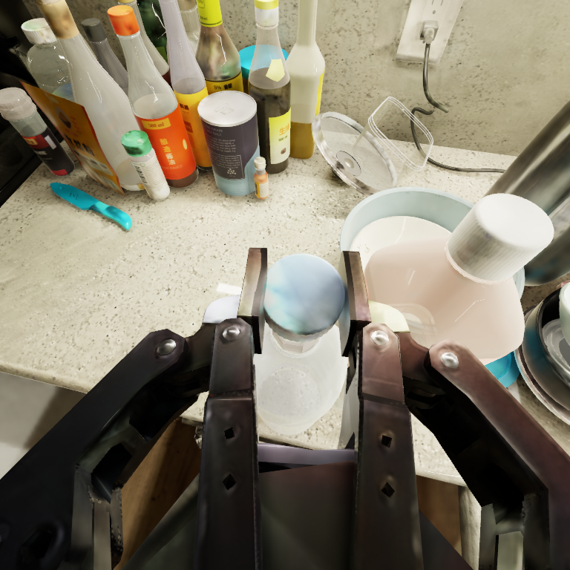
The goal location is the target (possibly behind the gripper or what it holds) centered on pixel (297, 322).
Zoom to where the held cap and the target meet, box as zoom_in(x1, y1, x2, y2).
zoom_in(190, 230, 380, 420)
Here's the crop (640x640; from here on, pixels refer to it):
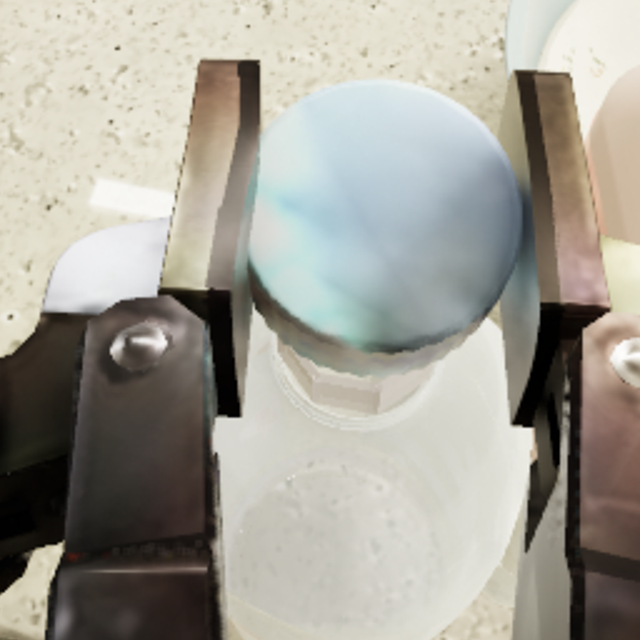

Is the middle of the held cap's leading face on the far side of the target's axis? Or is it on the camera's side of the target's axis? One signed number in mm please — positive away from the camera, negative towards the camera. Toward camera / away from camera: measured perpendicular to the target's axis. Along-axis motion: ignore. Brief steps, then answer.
Lower end at (371, 245), target at (360, 310)
Gap along the axis ≈ 36.0 mm
Pushed straight on, it lands at (359, 349)
Its miss has a component of 38.9 px towards the camera
Scale that way ≈ 6.06 px/mm
Offset = 38.9 / 6.06 = 6.4 mm
So: -6.4

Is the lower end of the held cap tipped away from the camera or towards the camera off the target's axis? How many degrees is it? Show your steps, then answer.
Lower end at (371, 245)
10 mm back along its center line: (376, 219)
If it were straight, that would be at (375, 206)
The difference has a component of 12.5 px towards the camera
At about 7.77 px/mm, that's 12.5 / 7.77 = 1.6 mm
Its top leans asin(1.6 / 10) = 9° that way, so its lower end points away from the camera
So: away, 9°
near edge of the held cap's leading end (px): (356, 377)
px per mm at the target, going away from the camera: 5.9
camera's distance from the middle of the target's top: 15.9 cm
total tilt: 9°
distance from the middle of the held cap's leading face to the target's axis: 6.4 mm
